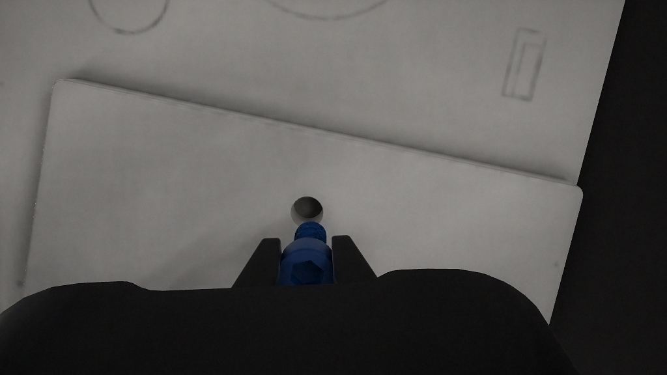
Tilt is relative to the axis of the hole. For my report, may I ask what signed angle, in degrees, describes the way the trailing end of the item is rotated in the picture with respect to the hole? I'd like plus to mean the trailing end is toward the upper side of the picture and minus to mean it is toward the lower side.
-5.0°
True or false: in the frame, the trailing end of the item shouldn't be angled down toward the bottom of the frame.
True
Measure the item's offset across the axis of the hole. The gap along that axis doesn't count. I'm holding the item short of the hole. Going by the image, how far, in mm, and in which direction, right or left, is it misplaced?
2 mm, right
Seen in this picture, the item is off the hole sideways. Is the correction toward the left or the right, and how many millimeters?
Toward the left, 2 mm
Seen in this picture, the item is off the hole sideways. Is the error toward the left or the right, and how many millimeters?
Toward the right, 2 mm
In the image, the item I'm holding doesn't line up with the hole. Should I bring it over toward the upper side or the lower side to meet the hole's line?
upper
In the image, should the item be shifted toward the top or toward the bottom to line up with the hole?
Toward the top
